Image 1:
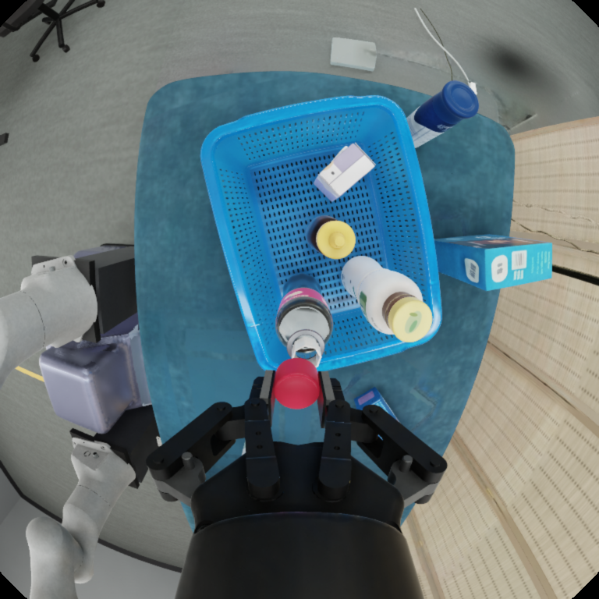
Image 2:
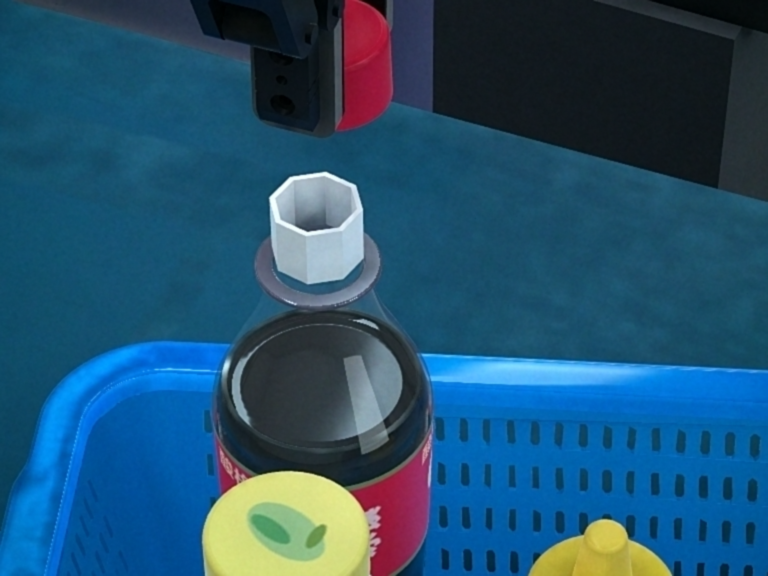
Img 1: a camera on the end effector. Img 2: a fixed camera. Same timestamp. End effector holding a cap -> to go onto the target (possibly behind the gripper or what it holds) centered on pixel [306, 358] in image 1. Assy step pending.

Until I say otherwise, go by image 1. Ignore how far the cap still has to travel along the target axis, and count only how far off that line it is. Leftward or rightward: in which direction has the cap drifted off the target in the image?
Leftward

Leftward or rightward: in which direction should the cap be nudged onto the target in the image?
Rightward

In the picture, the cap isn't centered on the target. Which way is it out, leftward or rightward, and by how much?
Leftward, 7.9 mm

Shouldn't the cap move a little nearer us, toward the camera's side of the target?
No

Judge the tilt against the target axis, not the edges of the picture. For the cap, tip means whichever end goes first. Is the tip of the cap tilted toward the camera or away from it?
toward

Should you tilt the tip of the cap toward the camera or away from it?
away

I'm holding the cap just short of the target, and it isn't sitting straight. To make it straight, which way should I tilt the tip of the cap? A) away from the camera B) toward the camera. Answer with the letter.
A
